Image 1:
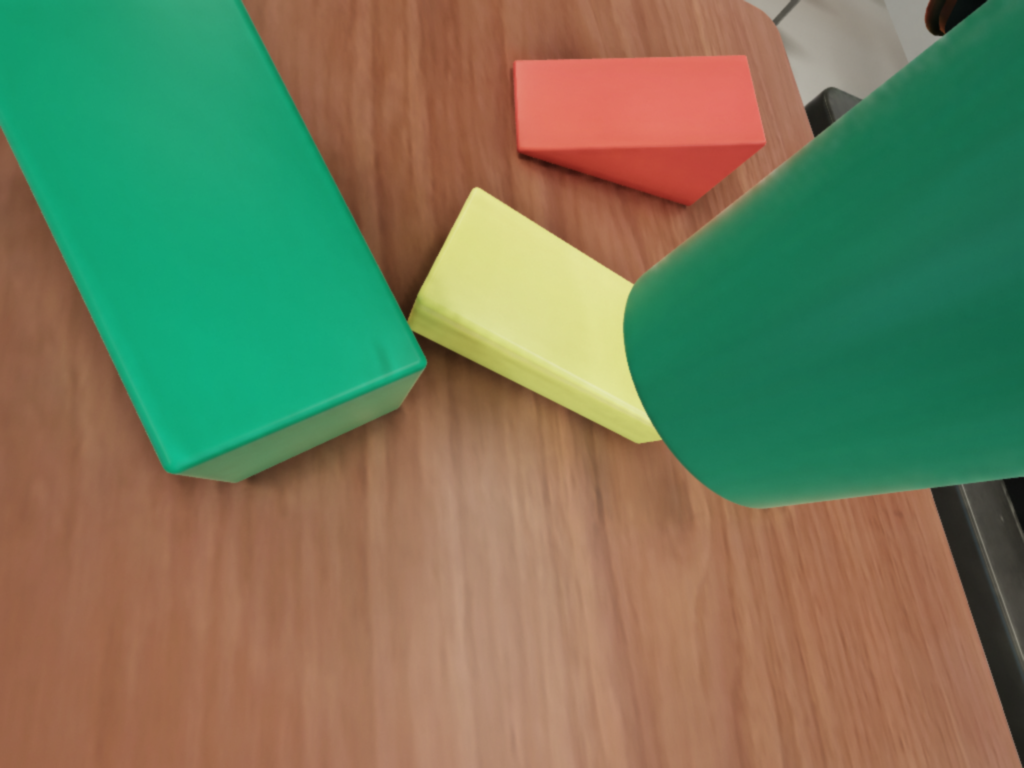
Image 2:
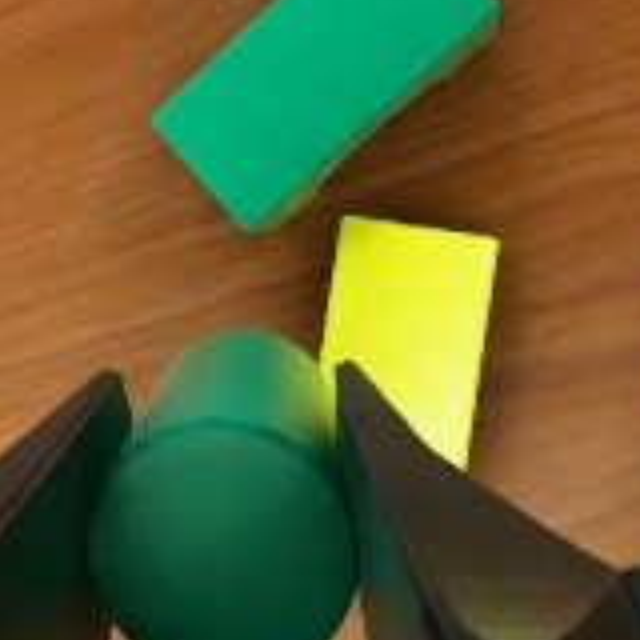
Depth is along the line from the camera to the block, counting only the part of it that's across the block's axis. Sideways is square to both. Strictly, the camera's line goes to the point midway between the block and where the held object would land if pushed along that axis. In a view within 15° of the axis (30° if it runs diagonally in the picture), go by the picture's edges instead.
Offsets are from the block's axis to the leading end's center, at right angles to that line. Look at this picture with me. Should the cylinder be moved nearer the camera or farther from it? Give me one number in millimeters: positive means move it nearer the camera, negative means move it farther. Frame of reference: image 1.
-13 mm
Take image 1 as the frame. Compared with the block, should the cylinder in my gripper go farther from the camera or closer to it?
It should go farther from the camera.
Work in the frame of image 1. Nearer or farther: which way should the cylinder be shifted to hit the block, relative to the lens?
Farther
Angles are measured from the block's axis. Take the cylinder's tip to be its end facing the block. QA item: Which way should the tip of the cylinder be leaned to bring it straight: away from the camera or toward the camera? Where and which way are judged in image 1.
The tip should be leaned 10° away from the camera.
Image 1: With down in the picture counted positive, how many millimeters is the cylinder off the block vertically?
18 mm
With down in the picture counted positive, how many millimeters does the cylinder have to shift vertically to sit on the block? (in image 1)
-18 mm
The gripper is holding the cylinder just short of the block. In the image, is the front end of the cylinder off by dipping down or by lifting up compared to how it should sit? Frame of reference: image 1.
down
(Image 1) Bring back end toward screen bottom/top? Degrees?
Toward screen bottom, 4°
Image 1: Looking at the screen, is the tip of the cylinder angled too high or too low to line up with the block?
Too low
